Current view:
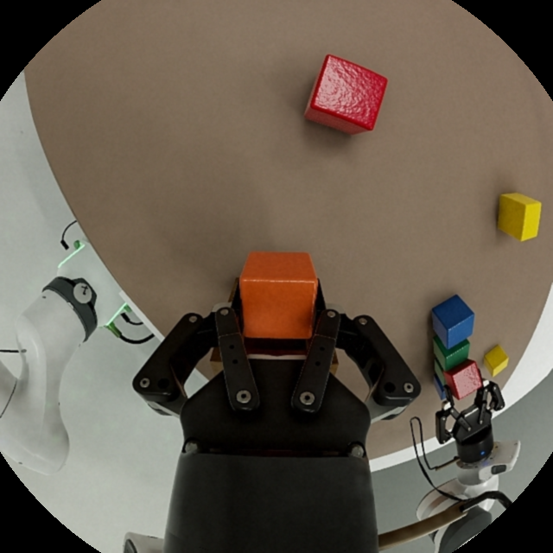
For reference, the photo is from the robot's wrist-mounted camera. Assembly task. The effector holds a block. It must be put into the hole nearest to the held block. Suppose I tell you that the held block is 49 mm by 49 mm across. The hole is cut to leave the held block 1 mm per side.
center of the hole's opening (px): [274, 326]
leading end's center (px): [278, 319]
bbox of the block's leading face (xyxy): [244, 302, 311, 339]
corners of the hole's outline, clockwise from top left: [247, 306], [303, 307], [308, 350], [239, 348]
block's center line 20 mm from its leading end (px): [278, 298]
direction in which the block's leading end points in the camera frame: [-0.01, 0.89, 0.45]
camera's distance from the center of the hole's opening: 18.5 cm
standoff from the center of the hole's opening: 6 mm
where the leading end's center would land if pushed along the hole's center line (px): [278, 324]

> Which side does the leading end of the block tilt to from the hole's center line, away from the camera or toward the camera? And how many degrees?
toward, 4 degrees

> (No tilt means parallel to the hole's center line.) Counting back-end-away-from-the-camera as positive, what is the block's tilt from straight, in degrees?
4 degrees

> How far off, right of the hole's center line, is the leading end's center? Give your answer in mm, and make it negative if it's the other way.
3

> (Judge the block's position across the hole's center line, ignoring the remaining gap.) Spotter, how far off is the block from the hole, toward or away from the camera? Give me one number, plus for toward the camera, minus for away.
-2 mm

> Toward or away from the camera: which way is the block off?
Away from the camera

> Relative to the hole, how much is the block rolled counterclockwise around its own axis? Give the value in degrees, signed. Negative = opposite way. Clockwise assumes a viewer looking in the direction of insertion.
0
